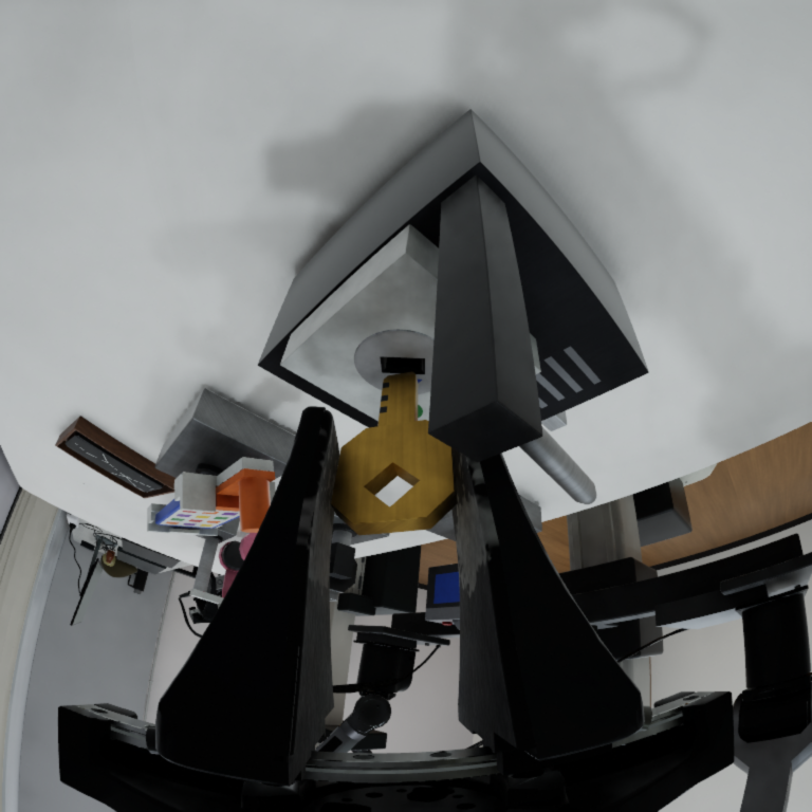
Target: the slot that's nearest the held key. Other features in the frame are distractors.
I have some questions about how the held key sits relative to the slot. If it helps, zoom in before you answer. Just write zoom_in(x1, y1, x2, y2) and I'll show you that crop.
zoom_in(290, 310, 470, 490)
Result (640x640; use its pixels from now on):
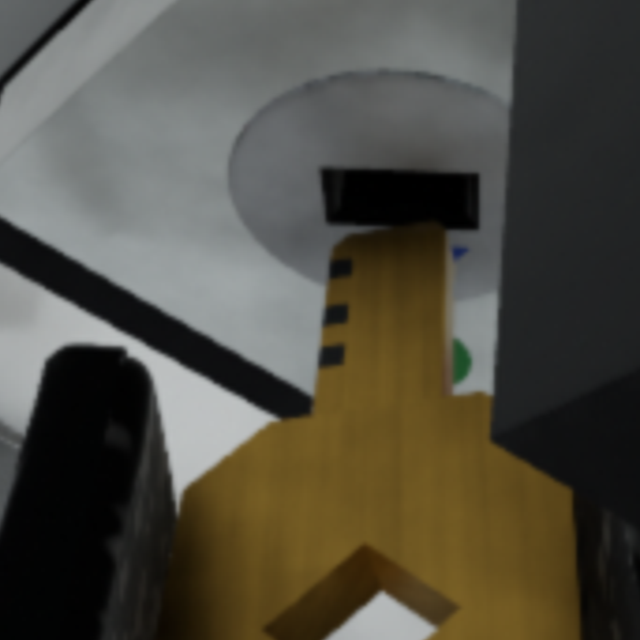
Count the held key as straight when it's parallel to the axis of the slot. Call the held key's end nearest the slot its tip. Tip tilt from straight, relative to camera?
15° away from the camera.
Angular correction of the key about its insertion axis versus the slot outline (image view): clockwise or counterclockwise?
clockwise
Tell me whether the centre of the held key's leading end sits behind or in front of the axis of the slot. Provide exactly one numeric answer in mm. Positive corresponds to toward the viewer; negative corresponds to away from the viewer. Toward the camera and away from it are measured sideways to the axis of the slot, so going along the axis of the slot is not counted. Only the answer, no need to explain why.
-2.8
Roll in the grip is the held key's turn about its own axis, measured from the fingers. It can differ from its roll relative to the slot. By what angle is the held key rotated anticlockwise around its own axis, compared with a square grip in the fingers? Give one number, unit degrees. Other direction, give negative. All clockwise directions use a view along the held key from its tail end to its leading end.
15
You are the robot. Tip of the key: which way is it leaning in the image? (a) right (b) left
b
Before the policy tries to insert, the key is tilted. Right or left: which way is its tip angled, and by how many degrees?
Left, 2 degrees
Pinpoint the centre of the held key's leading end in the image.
[394, 235]
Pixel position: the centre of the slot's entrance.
[400, 199]
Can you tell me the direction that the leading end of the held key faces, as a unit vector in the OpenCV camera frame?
[0.03, -0.64, 0.76]
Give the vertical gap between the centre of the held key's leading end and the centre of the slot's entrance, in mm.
1.8 mm
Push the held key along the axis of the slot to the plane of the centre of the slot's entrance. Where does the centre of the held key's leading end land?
[395, 219]
